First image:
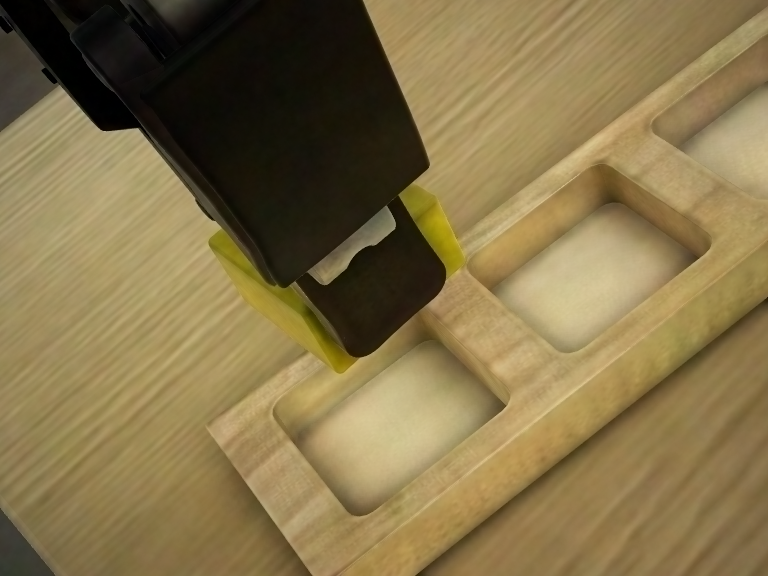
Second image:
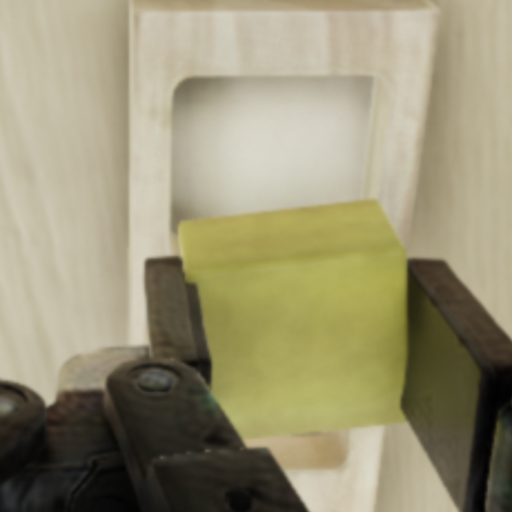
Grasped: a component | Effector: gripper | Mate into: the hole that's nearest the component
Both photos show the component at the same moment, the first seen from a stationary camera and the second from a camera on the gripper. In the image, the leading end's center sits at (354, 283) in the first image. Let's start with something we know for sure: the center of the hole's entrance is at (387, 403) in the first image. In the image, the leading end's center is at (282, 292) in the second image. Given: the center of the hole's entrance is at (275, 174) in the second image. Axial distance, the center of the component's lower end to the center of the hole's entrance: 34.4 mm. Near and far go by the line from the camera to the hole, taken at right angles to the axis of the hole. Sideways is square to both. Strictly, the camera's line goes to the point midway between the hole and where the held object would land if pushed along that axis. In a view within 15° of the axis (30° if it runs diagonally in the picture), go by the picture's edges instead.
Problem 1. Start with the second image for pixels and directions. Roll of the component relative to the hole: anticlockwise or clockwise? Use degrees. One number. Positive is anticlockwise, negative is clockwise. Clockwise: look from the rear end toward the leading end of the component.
8

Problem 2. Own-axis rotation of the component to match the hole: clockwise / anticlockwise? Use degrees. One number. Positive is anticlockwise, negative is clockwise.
-8

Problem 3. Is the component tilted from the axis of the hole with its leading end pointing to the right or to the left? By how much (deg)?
1° right

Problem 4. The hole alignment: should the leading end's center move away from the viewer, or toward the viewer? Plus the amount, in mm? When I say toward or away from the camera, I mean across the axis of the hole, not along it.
3.3 mm toward

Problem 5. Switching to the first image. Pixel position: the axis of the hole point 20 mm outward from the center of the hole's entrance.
(349, 339)

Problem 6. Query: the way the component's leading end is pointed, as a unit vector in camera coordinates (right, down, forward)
[0.35, 0.65, 0.68]

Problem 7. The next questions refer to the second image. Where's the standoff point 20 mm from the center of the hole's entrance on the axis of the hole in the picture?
(295, 222)

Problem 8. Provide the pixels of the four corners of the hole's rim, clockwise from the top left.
(172, 76), (394, 75), (370, 264), (166, 265)

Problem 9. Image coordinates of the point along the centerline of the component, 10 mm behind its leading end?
(293, 325)

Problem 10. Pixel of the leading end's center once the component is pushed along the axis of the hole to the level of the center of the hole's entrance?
(250, 199)

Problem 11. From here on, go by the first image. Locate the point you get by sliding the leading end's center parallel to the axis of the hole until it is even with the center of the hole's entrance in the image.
(419, 399)
